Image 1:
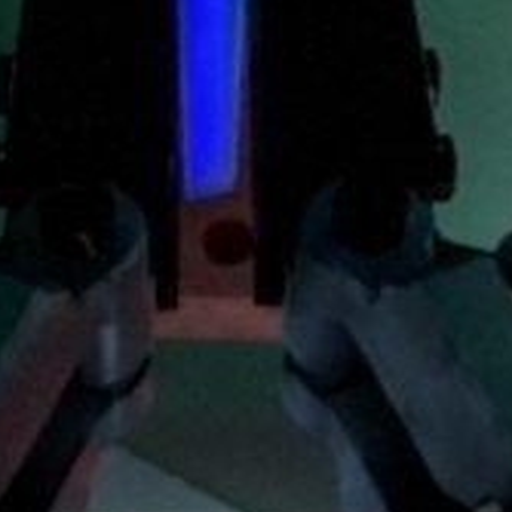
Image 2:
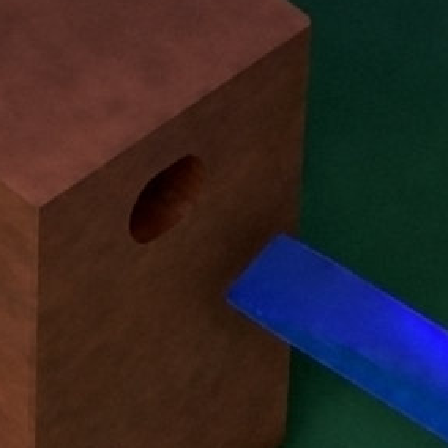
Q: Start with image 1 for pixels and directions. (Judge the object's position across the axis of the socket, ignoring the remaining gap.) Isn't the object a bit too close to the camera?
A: No
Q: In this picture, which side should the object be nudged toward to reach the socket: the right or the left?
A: It should be nudged toward the right.
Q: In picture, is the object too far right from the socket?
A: No
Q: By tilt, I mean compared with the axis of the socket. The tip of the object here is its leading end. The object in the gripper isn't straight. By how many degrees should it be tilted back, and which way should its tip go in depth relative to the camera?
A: 2°, tip toward the camera
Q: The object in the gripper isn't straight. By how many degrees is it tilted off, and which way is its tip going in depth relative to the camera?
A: 2°, tip away from the camera
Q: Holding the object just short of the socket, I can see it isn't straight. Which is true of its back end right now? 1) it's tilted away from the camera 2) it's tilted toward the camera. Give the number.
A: 2
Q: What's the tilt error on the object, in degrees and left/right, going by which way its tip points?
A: 6° right
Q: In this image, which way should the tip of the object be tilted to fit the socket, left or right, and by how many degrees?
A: Left, 6 degrees
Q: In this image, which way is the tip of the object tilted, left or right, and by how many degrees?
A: Right, 6 degrees
